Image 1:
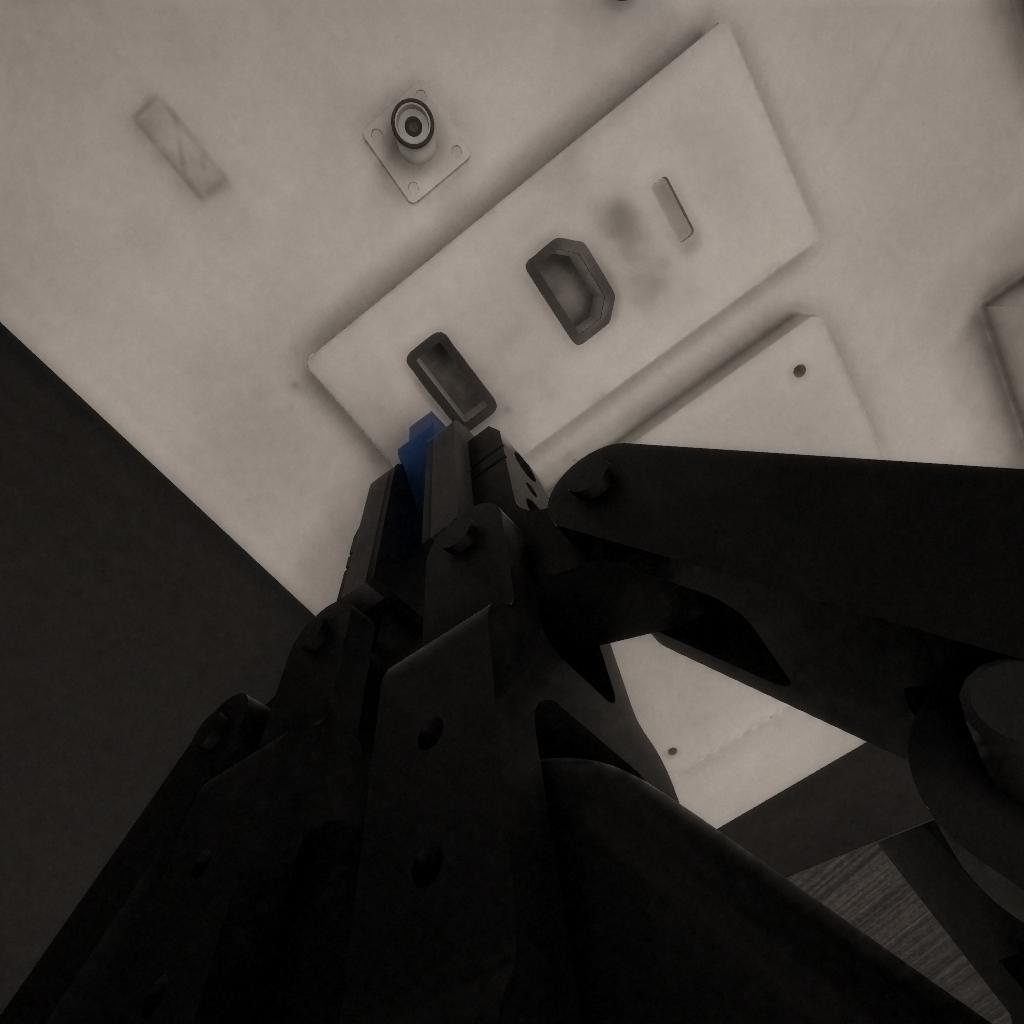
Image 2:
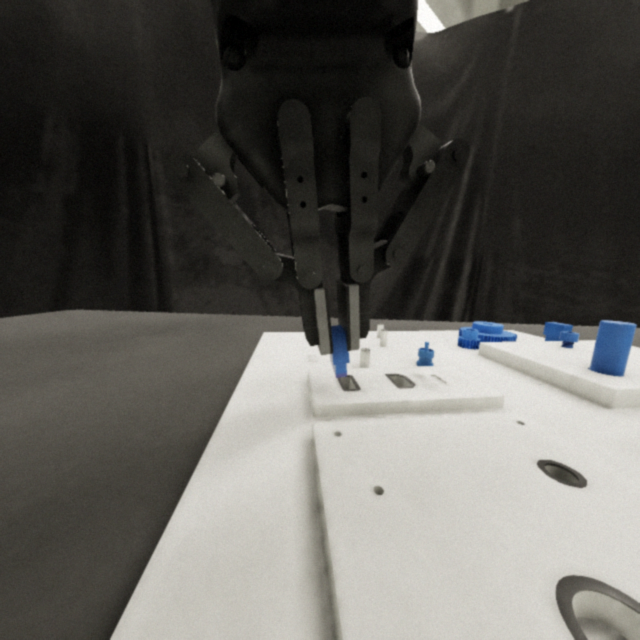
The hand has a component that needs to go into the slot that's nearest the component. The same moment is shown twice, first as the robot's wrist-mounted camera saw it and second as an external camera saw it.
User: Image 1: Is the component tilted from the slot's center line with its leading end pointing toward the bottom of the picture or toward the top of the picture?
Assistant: up
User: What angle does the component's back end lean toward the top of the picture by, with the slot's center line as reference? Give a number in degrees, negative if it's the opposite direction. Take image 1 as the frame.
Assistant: -15
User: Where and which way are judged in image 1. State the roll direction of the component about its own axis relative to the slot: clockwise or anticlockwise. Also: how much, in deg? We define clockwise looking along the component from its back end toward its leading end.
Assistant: anticlockwise, 1°
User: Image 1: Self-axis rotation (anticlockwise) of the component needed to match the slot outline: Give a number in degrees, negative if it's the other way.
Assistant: -1
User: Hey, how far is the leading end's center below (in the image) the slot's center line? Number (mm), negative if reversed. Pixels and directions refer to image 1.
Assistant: 12.1
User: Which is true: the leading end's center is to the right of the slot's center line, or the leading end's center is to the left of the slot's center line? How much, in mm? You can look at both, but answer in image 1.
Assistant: left, 1.9 mm
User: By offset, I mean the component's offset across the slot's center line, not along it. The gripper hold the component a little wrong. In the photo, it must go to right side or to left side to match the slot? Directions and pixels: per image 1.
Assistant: Right side
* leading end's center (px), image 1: [446, 446]
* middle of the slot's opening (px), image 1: [452, 383]
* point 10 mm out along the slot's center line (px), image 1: [452, 390]
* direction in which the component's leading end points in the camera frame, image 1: [-0.14, -0.59, 0.79]
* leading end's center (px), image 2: [338, 368]
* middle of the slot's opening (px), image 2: [348, 382]
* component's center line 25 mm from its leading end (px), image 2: [336, 331]
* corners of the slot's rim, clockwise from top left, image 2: [339, 376], [350, 376], [357, 388], [345, 389]
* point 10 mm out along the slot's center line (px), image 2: [348, 368]
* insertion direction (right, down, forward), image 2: [-0.02, 0.98, 0.18]
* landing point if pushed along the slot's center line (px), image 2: [337, 388]
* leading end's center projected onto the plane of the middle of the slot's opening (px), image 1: [446, 432]
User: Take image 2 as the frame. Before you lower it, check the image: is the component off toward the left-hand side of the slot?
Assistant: Yes
